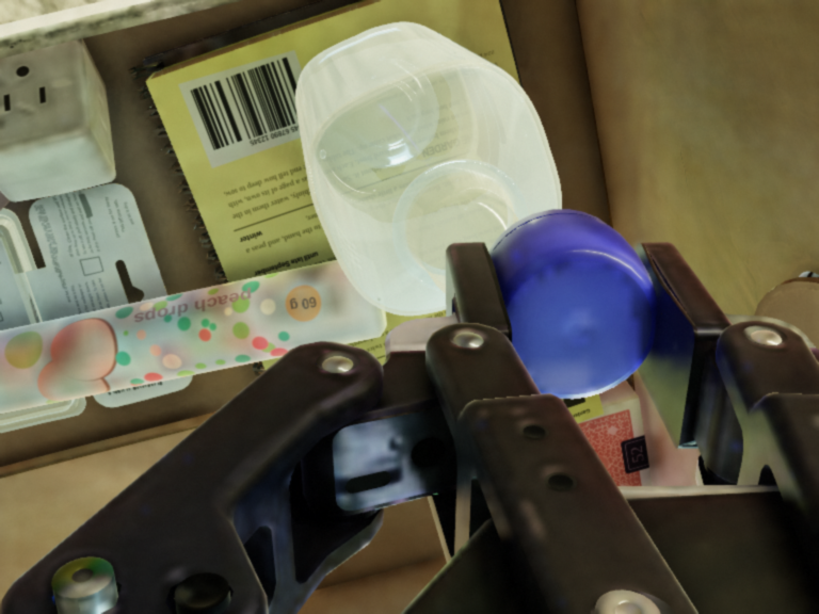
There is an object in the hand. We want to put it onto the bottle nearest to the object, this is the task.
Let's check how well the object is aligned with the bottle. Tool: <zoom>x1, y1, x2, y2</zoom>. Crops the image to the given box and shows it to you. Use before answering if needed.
<zoom>340, 90, 690, 440</zoom>
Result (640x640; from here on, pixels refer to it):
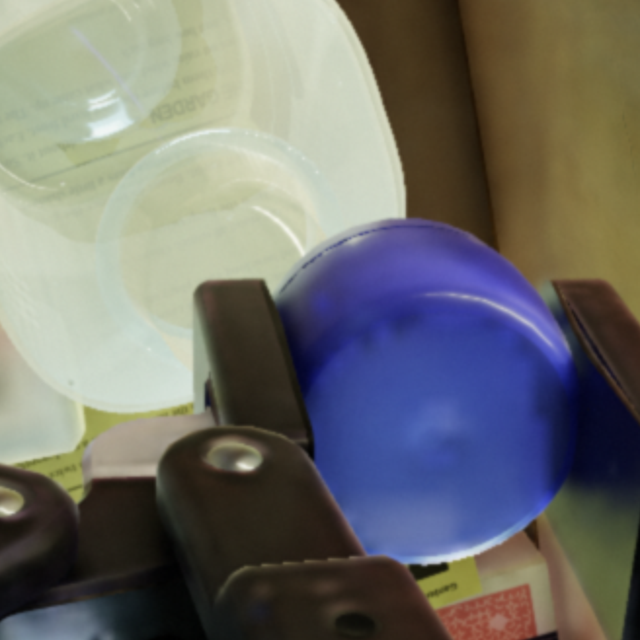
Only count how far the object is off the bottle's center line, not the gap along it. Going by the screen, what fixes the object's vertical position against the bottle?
Bring it lower
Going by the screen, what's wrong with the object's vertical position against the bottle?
It's high
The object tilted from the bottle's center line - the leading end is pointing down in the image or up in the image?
up
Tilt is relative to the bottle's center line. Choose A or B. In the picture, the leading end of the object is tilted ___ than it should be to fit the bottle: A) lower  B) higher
B
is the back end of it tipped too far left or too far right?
left
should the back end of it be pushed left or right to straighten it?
right
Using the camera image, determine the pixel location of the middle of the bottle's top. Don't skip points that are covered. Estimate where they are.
(251, 299)
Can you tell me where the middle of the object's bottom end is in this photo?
(391, 344)
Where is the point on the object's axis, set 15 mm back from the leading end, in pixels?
(418, 407)
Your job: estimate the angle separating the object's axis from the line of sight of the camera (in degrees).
26.0
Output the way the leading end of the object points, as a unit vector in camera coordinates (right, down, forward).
[-0.03, -0.43, 0.90]
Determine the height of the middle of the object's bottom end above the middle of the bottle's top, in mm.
28.1
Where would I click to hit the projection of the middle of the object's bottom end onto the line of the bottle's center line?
(307, 385)
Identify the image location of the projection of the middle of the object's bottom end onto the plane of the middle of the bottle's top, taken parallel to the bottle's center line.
(324, 263)
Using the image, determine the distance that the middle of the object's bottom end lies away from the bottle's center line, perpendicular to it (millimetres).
9.7
